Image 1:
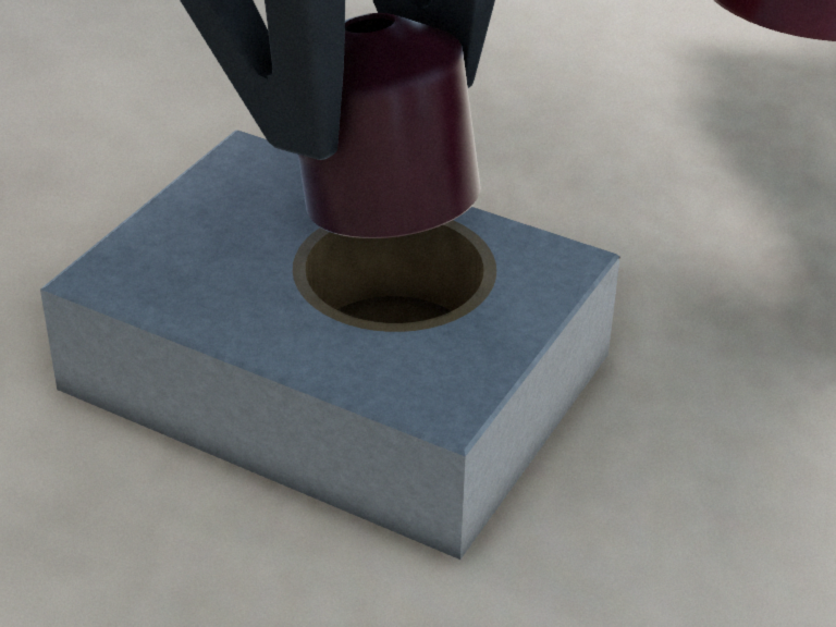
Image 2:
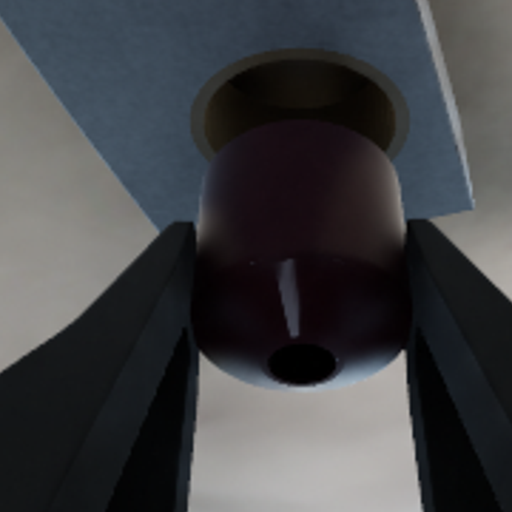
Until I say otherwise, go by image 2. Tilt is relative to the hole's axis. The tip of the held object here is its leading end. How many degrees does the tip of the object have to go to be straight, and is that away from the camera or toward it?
12°, toward the camera
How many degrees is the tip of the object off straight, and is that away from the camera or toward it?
12°, away from the camera
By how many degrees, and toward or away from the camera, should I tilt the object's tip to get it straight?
12 degrees, toward the camera.
